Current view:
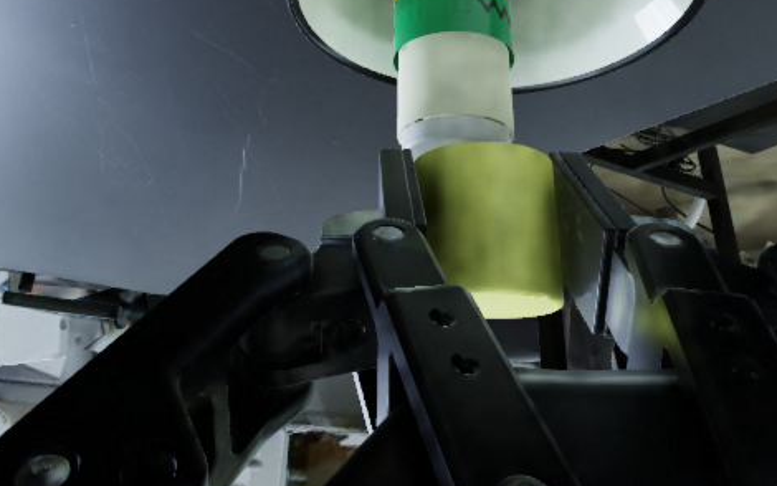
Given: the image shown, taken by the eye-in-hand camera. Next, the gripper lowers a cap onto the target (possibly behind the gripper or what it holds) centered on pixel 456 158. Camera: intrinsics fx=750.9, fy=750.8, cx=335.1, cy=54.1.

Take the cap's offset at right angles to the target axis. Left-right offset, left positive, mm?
-5.6 mm
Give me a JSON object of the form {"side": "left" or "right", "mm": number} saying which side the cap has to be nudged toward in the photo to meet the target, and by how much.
{"side": "left", "mm": 5.6}
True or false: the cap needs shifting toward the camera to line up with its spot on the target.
False
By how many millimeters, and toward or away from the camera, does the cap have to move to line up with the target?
5.3 mm away from the camera.
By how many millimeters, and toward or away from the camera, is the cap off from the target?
5.3 mm toward the camera.
